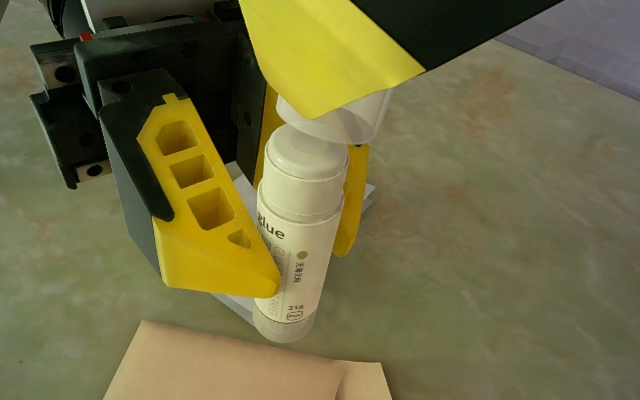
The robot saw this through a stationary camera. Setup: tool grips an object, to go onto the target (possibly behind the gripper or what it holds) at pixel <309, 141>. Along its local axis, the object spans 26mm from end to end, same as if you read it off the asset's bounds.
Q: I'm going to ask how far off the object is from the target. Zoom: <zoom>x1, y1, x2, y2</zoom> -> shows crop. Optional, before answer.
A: <zoom>240, 30, 420, 210</zoom>
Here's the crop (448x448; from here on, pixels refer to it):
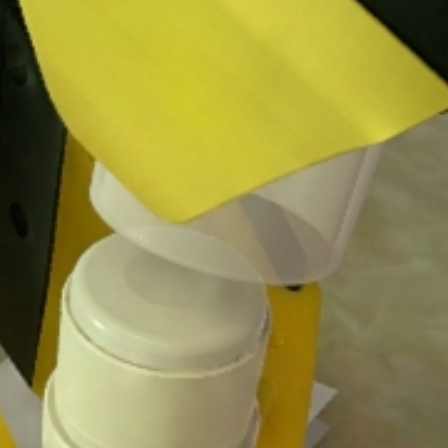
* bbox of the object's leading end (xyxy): [88, 169, 340, 287]
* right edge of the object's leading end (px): (340, 257)
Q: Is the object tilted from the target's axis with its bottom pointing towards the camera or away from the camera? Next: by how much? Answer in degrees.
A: towards, 14°
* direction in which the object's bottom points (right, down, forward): [-0.25, 0.81, 0.52]
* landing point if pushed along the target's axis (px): (205, 286)
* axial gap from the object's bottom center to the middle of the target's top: 7.9 mm
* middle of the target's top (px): (171, 277)
